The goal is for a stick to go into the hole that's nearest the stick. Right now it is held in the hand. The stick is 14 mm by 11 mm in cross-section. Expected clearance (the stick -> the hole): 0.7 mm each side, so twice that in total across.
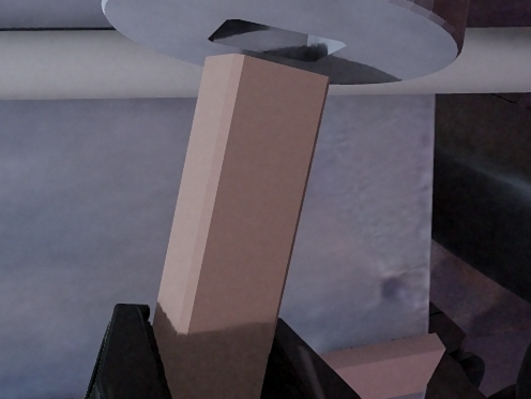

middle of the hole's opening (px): (274, 42)
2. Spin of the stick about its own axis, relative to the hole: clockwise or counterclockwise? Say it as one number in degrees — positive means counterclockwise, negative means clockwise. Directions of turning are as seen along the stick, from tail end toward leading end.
-11
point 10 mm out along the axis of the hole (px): (261, 119)
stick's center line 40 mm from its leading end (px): (206, 357)
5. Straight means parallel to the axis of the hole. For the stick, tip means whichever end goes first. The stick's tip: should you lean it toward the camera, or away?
away
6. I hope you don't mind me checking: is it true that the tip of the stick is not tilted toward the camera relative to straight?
No
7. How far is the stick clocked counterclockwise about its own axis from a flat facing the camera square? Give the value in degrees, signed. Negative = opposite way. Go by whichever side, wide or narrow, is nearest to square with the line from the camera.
-26
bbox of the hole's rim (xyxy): [205, 17, 350, 63]
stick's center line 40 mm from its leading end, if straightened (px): (219, 369)
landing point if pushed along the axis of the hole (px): (270, 45)
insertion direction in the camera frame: [0.16, -0.99, 0.01]
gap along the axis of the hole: 0.003 m
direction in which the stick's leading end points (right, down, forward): [0.20, -0.98, -0.10]
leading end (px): (267, 67)
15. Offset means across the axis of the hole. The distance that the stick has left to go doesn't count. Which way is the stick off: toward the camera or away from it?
Away from the camera, 2 mm.
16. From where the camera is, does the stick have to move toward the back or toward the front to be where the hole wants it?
front
